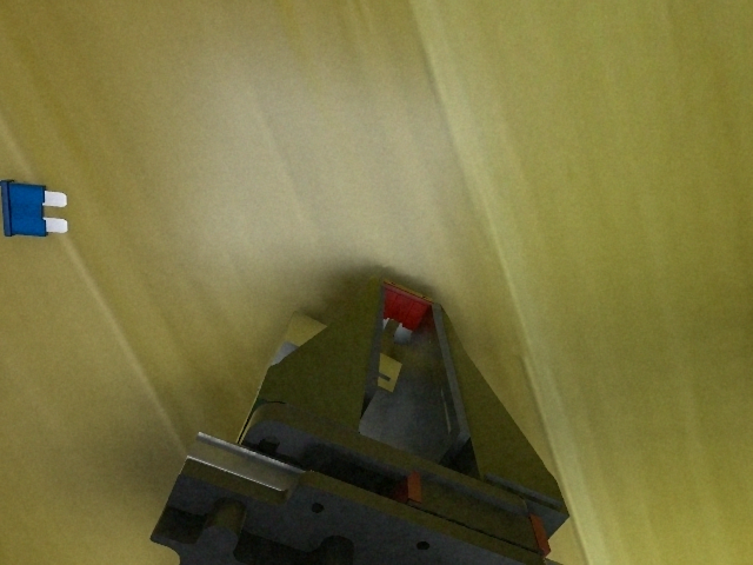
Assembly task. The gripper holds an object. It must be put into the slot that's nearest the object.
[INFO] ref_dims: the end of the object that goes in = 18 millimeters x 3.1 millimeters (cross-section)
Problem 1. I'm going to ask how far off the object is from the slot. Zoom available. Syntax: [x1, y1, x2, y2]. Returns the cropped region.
[310, 260, 460, 410]
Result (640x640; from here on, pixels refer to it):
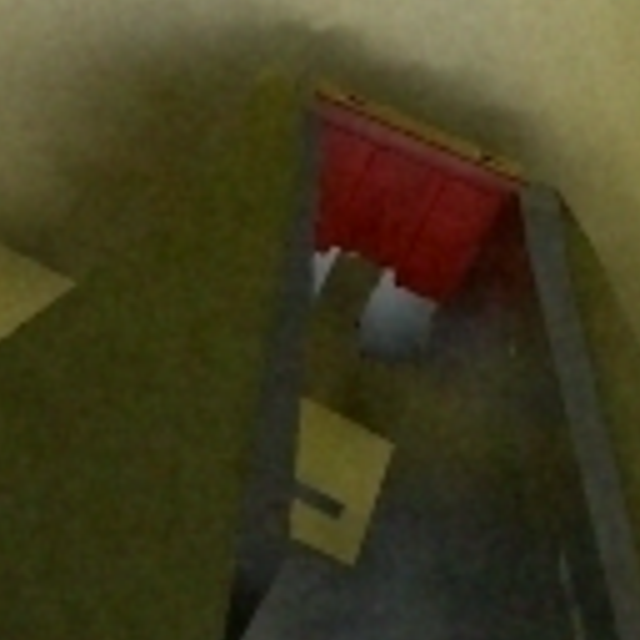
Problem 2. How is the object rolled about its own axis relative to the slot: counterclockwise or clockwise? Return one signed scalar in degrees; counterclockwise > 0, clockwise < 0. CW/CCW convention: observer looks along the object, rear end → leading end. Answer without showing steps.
-2.1
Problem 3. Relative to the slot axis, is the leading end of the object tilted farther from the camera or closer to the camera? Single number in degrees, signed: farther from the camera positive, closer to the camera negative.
1.1
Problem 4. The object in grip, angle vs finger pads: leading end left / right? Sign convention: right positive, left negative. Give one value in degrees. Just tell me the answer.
1.6
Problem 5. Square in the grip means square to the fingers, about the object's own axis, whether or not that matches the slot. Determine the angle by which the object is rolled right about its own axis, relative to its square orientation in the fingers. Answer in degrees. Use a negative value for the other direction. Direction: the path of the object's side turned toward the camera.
-2.6
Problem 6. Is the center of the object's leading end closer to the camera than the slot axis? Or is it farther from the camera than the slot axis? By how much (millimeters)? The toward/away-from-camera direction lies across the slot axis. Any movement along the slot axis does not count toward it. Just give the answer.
1.7 mm farther
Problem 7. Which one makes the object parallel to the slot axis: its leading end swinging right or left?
left
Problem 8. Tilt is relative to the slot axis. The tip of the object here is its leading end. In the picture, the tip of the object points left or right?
right
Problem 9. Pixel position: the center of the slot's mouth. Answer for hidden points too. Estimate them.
(250, 466)
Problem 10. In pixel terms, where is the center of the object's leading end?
(324, 338)
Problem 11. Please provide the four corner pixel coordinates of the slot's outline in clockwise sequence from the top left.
(150, 406), (346, 504), (350, 526), (150, 426)
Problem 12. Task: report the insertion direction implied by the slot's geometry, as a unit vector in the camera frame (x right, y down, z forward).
[-0.49, 0.85, 0.21]
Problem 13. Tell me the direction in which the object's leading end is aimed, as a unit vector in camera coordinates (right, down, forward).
[-0.41, 0.89, 0.22]
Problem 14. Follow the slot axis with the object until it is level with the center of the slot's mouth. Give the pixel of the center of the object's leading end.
(252, 459)
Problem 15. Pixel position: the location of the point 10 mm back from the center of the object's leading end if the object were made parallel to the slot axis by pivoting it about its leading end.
(384, 237)
